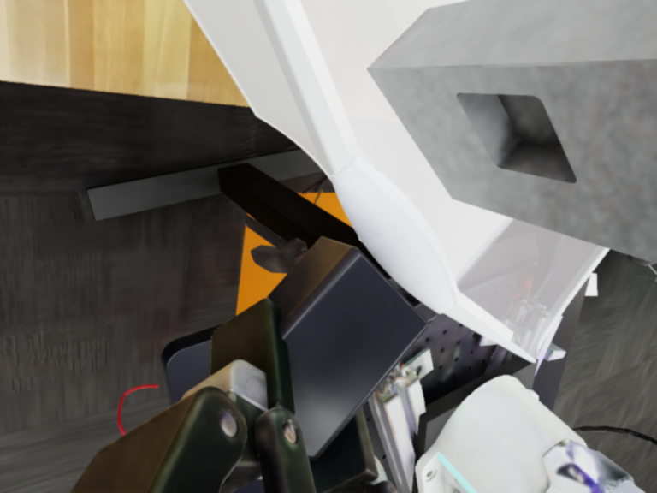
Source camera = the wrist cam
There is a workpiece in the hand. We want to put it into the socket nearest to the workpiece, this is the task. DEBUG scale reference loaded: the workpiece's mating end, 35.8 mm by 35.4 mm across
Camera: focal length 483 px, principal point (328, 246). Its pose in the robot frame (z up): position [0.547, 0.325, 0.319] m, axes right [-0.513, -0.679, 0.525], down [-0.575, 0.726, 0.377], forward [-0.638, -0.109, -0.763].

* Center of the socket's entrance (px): (514, 137)
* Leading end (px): (372, 277)
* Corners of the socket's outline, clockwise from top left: (453, 92), (539, 95), (579, 184), (495, 167)
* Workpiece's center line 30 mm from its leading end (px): (309, 347)
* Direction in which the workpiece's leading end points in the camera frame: [0.68, -0.72, 0.13]
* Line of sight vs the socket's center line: 61°
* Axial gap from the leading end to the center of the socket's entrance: 66.6 mm
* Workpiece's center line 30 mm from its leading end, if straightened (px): (309, 347)
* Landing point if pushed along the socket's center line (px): (504, 132)
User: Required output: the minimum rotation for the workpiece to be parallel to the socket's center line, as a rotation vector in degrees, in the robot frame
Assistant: [-1, 0, 1]
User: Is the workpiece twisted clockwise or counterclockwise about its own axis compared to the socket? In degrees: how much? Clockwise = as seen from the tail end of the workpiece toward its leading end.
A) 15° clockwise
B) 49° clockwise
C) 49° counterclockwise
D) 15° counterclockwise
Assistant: D
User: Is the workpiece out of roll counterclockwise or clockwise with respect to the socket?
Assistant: Counterclockwise
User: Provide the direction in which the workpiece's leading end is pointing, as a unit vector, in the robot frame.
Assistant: [-0.02, -1.00, -0.02]
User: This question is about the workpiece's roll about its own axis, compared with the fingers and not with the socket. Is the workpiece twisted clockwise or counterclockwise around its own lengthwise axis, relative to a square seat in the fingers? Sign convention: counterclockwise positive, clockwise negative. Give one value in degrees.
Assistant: +18
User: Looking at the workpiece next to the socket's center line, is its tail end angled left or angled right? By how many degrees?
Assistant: 0°
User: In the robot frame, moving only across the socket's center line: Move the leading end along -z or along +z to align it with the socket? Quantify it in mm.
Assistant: +z, 3.6 mm
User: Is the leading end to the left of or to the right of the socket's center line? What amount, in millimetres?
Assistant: Left, 3.3 mm
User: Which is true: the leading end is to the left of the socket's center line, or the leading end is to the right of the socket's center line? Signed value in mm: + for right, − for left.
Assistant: -3.3
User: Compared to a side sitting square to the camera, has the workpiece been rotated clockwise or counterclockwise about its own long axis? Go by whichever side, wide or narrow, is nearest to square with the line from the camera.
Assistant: Clockwise
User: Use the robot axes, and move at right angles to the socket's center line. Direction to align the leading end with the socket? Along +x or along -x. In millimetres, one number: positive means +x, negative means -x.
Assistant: -0.9
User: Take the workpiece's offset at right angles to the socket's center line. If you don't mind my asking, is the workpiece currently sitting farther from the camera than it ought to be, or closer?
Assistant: farther
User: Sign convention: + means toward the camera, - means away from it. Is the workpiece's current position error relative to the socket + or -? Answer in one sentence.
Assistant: The error is -.
